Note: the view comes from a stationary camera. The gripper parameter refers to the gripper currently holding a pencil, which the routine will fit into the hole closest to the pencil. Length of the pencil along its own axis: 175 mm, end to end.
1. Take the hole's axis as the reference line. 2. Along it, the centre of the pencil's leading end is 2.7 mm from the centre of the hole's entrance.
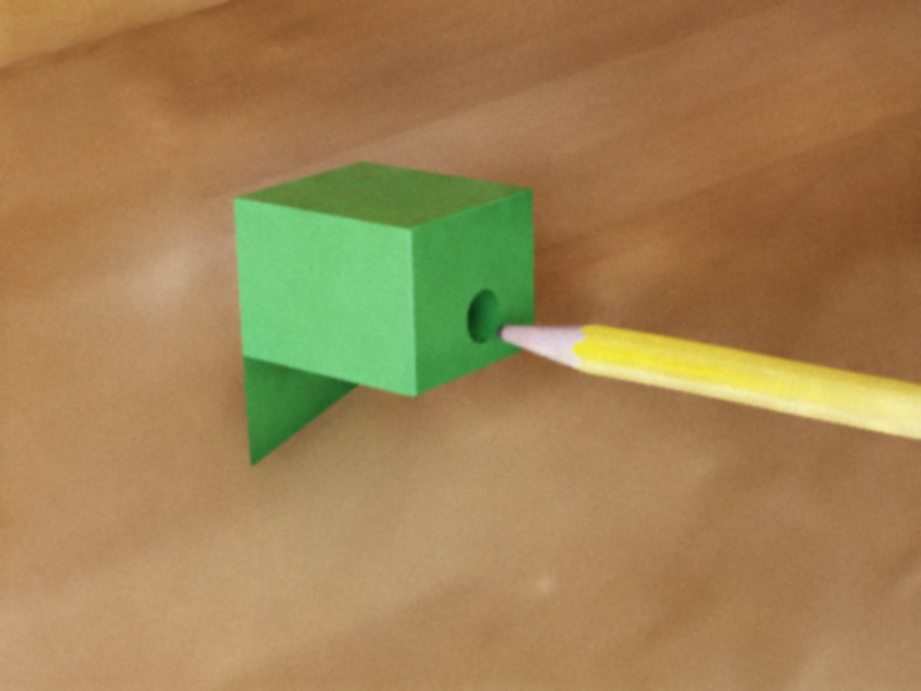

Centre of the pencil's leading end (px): x=497, y=331
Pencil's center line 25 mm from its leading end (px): x=636, y=359
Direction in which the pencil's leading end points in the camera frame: [-0.83, -0.17, 0.54]
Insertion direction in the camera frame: [-0.78, -0.17, 0.59]
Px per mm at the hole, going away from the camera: 3.7
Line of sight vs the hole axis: 54 deg
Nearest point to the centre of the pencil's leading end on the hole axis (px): x=497, y=319
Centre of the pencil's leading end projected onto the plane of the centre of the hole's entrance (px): x=483, y=328
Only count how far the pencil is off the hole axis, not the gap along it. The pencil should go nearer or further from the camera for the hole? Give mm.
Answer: Nearer, 1 mm.
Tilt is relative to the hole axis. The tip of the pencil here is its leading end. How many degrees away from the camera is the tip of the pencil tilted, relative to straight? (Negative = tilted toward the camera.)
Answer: -4°
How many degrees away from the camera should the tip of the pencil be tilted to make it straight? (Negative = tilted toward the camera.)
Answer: 4°
